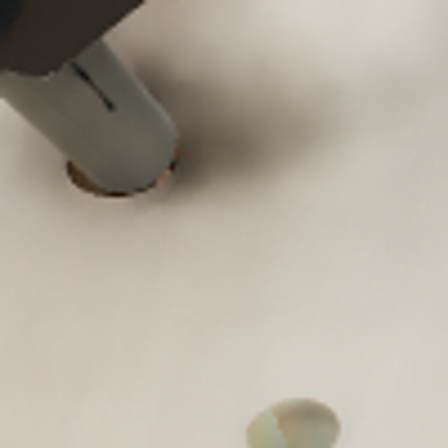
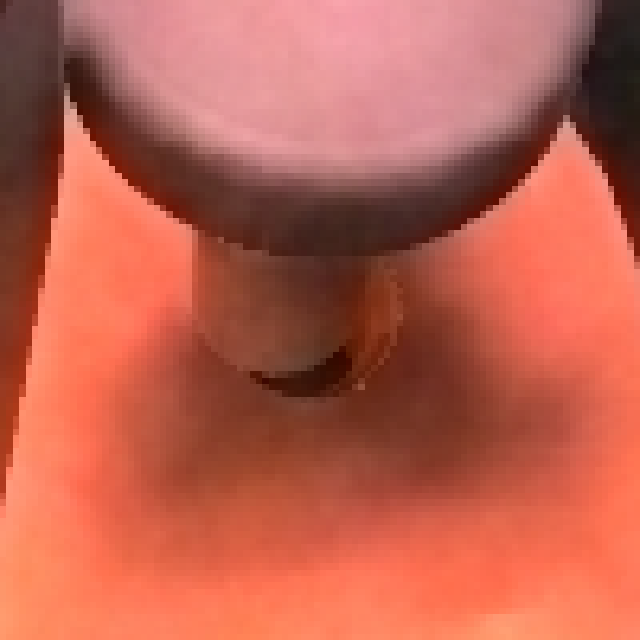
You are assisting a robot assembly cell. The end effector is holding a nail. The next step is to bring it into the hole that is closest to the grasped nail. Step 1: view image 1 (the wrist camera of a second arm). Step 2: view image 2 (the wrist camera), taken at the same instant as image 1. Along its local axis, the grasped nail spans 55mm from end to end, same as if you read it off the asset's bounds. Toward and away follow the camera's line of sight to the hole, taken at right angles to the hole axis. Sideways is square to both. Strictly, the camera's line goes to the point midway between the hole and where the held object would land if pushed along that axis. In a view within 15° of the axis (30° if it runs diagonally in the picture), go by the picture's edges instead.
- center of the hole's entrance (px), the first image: (123, 157)
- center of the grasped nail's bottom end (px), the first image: (130, 148)
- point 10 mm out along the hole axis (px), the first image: (100, 103)
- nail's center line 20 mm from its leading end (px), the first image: (60, 75)
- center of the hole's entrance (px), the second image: (313, 309)
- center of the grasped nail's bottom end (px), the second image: (274, 300)
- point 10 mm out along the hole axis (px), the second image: (338, 300)
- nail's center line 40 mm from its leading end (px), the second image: (313, 64)
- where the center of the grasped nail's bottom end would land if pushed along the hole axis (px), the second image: (264, 304)
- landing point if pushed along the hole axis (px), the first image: (140, 172)
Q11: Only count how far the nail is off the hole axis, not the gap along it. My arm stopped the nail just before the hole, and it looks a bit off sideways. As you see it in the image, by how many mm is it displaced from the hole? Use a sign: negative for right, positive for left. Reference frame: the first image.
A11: -1.4 mm
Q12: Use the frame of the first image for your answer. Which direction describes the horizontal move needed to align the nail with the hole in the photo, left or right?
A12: Left
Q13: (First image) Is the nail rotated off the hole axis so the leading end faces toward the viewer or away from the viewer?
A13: away
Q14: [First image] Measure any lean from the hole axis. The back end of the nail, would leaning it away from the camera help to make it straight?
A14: Yes
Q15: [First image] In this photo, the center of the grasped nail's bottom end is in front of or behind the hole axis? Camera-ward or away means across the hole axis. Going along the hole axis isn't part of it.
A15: in front
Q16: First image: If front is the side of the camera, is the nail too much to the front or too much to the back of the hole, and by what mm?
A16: Too much to the front, 4.1 mm.
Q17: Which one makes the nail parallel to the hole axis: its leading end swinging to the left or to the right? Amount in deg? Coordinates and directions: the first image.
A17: left, 14°
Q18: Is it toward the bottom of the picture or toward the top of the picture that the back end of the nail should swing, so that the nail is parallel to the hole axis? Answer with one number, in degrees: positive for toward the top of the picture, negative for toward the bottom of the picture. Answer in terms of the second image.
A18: -18
